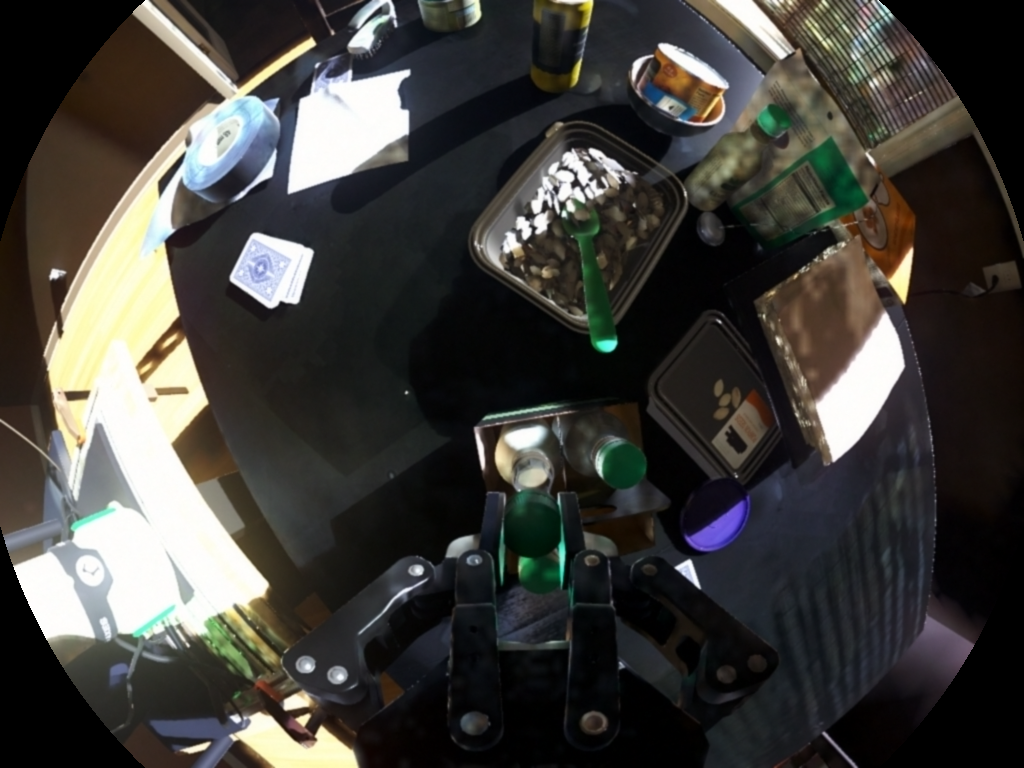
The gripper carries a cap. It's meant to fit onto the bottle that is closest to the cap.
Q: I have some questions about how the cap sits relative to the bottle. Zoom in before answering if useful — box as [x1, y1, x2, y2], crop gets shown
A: [470, 430, 600, 560]
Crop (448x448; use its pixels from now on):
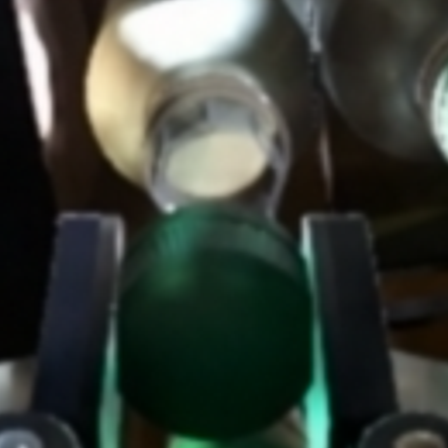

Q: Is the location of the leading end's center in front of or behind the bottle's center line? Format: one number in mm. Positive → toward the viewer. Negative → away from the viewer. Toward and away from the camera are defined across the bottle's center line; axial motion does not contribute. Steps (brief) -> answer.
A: Leading end at [212, 292], bottle at [220, 183]
Gap along the axis ≈ 36.0 mm
Pushed straight on, it lands at [202, 207]
Its miss has a component of 20.9 px away from the viewer
Scale that way ≈ 6.15 px/mm
Offset = 20.9 / 6.15 = 3.4 mm
So: -3.4

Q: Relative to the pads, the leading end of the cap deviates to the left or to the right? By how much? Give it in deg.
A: 0 degrees
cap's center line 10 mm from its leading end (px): [212, 325]
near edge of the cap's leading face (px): [199, 201]
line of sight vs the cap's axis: 24 degrees
